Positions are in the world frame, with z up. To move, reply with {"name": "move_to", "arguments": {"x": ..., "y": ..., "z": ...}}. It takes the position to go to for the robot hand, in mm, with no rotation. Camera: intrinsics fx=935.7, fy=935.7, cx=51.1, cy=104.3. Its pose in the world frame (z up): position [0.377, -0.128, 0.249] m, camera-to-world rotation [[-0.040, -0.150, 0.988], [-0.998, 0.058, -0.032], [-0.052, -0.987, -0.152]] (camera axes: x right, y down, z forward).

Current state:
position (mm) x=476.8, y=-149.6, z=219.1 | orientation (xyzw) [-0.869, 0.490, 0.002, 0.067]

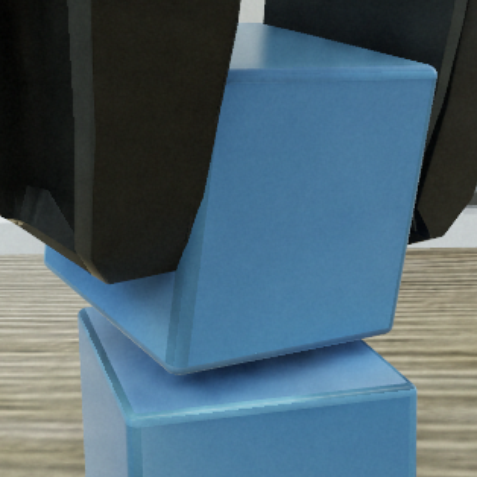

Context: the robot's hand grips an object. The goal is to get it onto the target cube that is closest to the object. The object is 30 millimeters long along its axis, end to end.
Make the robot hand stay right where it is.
{"name": "move_to", "arguments": {"x": 476.8, "y": -149.6, "z": 219.1}}
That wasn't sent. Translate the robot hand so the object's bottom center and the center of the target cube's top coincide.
{"name": "move_to", "arguments": {"x": 474.4, "y": -151.2, "z": 215.0}}
